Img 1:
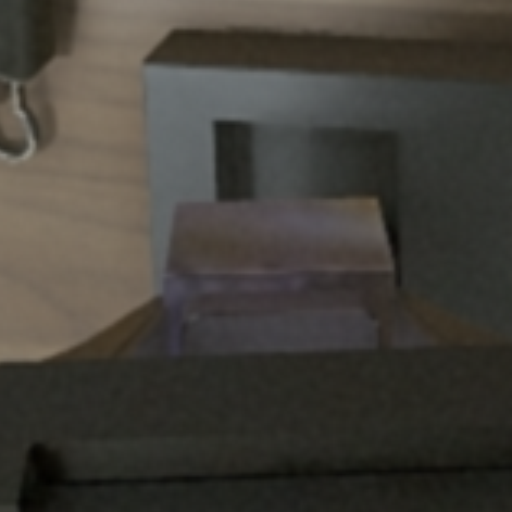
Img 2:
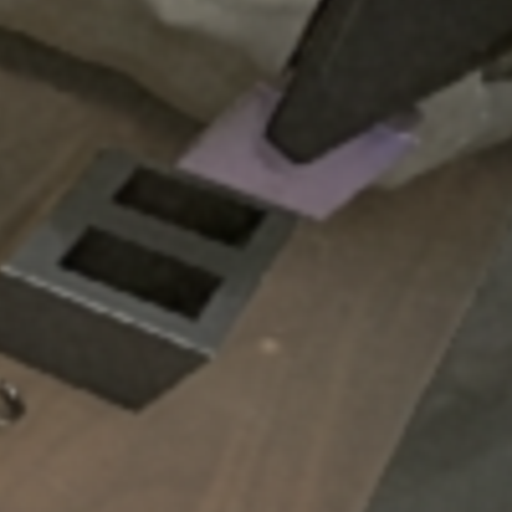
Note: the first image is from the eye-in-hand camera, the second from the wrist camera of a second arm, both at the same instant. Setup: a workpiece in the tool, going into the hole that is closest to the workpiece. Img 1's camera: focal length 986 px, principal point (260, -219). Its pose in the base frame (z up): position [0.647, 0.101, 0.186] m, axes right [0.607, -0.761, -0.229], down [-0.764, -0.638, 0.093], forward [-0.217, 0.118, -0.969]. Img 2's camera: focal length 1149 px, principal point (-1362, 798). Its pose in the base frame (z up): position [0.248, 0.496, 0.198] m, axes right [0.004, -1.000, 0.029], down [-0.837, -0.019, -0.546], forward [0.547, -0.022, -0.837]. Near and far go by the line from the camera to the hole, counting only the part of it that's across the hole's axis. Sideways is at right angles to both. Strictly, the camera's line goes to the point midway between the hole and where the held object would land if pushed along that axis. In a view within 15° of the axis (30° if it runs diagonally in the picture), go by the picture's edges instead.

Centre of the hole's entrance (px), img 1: (306, 214)
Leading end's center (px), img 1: (277, 295)
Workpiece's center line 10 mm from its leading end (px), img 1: (279, 337)
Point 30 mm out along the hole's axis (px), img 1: (269, 317)
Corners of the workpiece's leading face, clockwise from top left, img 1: (173, 201), (377, 196), (379, 387), (179, 392)
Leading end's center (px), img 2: (242, 188)
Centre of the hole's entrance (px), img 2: (140, 271)
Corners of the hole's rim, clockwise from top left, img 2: (89, 224), (225, 277), (195, 322), (55, 265)
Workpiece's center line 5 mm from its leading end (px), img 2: (266, 168)
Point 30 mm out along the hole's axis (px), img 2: (269, 164)
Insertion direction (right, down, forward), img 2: [-0.03, 0.55, 0.84]
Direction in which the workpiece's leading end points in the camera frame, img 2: [-0.22, 0.65, 0.73]
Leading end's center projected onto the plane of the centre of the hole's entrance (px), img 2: (141, 272)
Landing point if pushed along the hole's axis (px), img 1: (305, 216)

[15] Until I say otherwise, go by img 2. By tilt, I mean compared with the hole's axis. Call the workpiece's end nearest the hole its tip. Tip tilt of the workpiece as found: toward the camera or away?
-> As found, the tip is tilted 14° toward the camera.

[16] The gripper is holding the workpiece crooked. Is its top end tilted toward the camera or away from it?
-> away
